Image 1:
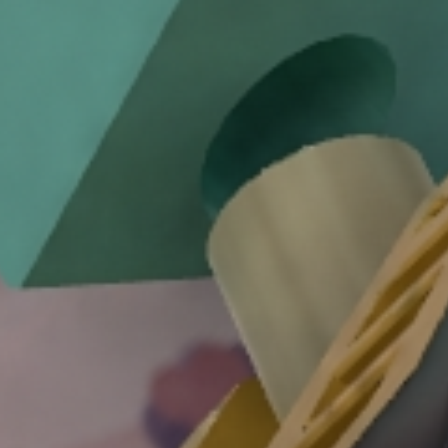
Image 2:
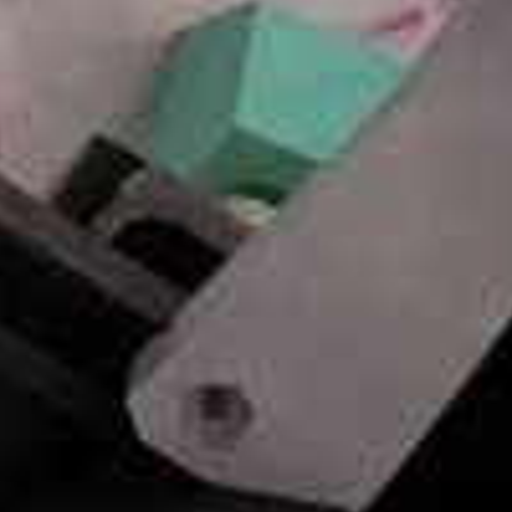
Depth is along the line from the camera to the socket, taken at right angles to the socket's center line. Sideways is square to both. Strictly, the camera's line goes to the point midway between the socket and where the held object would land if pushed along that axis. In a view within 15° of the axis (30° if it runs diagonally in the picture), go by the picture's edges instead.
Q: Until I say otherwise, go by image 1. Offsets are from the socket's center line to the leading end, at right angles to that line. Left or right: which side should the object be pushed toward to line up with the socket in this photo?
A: right

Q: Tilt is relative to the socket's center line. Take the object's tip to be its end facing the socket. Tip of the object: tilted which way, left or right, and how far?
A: 15° to the right
